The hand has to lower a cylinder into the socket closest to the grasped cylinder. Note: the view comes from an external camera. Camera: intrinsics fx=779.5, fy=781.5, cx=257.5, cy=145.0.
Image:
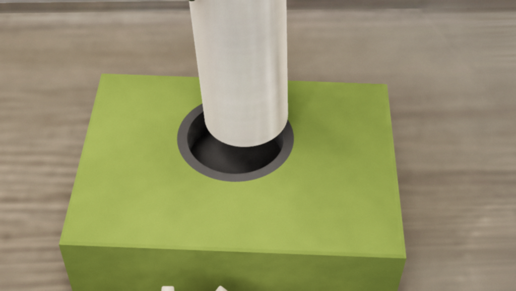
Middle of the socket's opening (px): (235, 136)
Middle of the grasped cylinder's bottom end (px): (246, 115)
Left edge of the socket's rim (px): (187, 136)
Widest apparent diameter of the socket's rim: 97 px
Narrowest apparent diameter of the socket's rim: 71 px
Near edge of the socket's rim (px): (235, 173)
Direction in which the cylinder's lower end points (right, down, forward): [0.04, 0.66, 0.75]
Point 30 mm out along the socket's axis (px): (235, 72)
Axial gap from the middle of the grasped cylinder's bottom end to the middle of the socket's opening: 4.4 mm
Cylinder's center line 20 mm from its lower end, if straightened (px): (246, 73)
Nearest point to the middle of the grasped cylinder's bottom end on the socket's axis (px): (235, 127)
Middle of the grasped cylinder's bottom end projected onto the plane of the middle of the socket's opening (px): (246, 124)
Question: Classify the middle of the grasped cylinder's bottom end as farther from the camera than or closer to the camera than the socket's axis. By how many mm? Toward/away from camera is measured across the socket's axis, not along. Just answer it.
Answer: 5.8 mm farther
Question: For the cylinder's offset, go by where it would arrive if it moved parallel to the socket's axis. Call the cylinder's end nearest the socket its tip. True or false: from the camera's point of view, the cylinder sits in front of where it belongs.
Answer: False
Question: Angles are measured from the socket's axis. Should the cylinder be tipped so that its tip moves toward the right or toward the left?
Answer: Its tip should move toward the left.
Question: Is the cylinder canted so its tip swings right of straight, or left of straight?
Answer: Right
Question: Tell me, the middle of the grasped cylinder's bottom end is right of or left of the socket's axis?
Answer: Right
